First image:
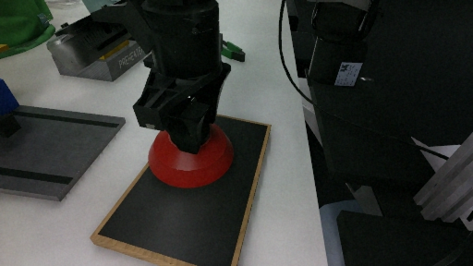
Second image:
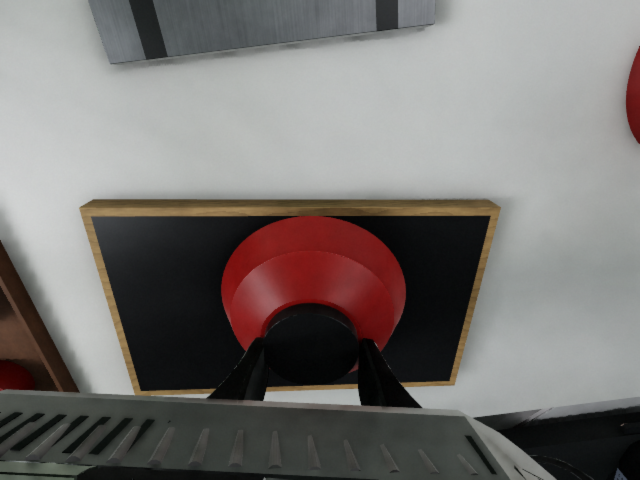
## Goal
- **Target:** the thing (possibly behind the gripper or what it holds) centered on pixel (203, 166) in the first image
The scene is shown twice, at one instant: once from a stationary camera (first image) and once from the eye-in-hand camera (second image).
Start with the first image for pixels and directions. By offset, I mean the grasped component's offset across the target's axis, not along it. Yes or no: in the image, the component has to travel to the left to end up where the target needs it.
No
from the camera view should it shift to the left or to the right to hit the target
to the right
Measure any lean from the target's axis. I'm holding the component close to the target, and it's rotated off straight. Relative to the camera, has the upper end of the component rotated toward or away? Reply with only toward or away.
toward
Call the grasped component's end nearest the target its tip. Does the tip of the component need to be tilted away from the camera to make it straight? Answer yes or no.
no
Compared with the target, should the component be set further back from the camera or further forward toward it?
Further forward
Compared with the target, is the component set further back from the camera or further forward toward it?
Further back
